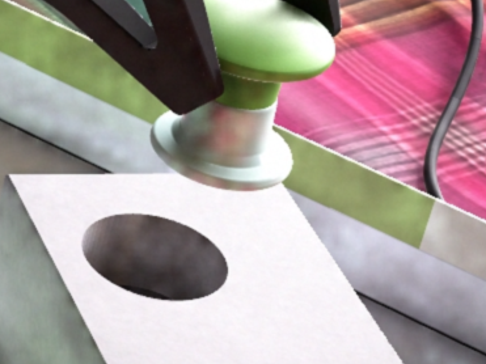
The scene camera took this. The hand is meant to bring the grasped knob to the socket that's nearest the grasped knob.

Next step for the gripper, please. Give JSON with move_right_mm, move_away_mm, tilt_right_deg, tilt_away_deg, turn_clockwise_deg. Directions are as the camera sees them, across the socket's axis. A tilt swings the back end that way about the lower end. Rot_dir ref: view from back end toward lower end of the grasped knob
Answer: {"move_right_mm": -7.8, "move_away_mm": 3.7, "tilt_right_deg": 0, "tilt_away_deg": 0, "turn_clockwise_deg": 0}

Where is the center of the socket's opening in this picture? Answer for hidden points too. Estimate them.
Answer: (155, 256)

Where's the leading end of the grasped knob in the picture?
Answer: (220, 152)

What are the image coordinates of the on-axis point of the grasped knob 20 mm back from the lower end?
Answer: (241, 72)

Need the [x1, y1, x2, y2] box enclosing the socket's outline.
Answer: [81, 213, 227, 300]

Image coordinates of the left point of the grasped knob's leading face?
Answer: (149, 134)

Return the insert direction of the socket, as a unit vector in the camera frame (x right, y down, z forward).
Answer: [-0.22, 0.84, 0.50]

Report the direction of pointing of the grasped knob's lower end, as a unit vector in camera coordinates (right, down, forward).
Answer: [-0.21, 0.84, 0.50]

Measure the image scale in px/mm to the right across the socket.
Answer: 4.5

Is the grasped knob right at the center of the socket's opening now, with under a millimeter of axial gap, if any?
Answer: no

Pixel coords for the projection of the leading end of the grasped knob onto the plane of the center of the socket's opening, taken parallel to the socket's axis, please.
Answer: (186, 274)
